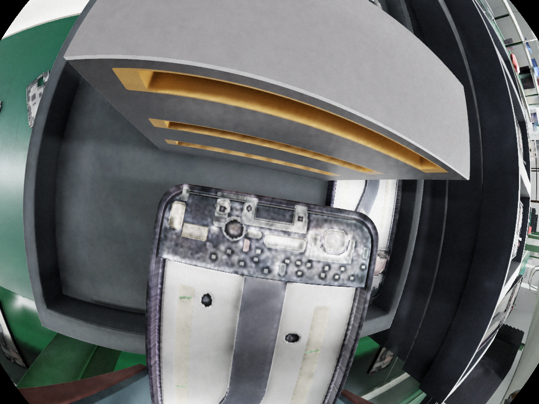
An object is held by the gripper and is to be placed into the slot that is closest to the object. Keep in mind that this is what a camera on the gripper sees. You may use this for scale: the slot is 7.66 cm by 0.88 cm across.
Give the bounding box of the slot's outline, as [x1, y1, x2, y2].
[163, 120, 376, 172]
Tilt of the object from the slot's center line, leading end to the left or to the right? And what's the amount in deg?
0°
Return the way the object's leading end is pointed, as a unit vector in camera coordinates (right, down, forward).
[0.16, -0.98, 0.15]
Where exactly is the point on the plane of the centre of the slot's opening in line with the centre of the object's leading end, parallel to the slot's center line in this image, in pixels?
[282, 147]
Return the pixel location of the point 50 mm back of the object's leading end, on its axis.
[251, 342]
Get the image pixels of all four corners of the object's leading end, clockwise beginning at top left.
[175, 181], [370, 213], [361, 215], [182, 185]
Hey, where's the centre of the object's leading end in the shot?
[274, 199]
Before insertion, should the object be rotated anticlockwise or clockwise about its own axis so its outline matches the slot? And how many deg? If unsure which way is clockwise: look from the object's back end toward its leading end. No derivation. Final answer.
Clockwise, 16°
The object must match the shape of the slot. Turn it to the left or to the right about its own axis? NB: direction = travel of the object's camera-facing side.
Right
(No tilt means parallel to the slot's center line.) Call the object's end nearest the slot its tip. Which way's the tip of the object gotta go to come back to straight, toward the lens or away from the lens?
Toward
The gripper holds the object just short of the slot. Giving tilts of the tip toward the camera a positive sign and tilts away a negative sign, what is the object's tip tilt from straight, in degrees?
-10°
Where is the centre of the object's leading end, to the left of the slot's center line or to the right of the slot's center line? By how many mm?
0 mm
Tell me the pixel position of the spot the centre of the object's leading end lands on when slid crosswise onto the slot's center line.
[275, 199]
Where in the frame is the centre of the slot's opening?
[283, 147]
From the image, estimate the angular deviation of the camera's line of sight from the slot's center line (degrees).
77°
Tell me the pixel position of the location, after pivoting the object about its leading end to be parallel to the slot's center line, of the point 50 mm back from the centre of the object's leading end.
[252, 330]
